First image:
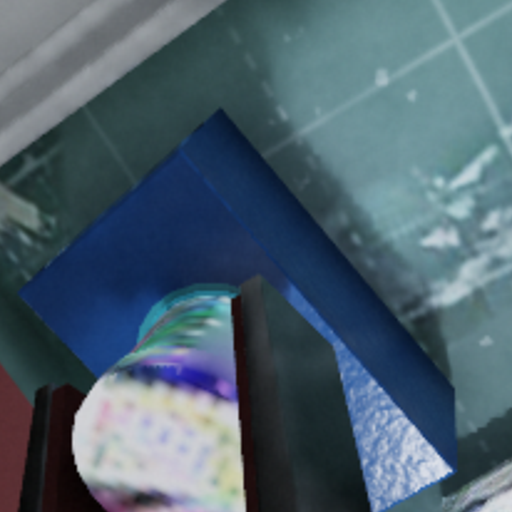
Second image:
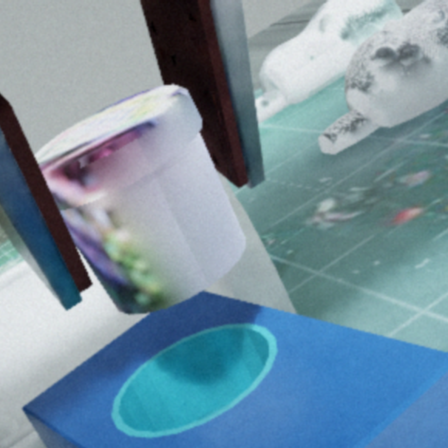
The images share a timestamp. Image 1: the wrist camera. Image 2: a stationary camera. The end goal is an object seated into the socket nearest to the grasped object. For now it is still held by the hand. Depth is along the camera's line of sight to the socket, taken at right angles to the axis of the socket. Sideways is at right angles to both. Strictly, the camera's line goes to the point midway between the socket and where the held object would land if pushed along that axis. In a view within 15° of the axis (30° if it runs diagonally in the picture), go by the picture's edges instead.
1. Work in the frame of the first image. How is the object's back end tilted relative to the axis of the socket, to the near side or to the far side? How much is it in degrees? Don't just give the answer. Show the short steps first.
If it were straight, the object would be seen about 31° from end-on
It's seen about 32° from end-on
Its back end leans 32 - 31 = 1° to the far side, so its leading end points to the near side
So: Far side, 1 degree

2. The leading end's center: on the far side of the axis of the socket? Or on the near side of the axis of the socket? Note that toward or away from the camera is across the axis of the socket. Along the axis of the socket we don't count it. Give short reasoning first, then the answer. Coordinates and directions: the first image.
The first image: leading end at x=220, y=366, socket at x=218, y=362
The second image: leading end at x=179, y=270, socket at x=193, y=376
Let g be the gap along the axis, d the offset away from the first image's camera, and s the offset to the right in the first image
s ≈ 0.6 mm
In the first image it looks 0.5 mm out along the axis: 0.51 g + 0.86 d = 0.5
In the second image it looks 19.0 mm out along the axis: 0.89 g - 0.34 d - 0.31 s = 19.0
Solving: g = 17.8 mm, d = -9.9 mm
So: Near side
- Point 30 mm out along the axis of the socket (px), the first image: x=181, y=442
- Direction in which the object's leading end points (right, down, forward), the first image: [0.23, -0.47, 0.85]
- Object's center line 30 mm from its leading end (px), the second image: x=104, y=132
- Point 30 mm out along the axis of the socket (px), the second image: x=122, y=244
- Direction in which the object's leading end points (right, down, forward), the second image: [0.43, 0.81, 0.40]
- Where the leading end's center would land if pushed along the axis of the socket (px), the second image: x=217, y=345
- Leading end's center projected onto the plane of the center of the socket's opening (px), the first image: x=239, y=324
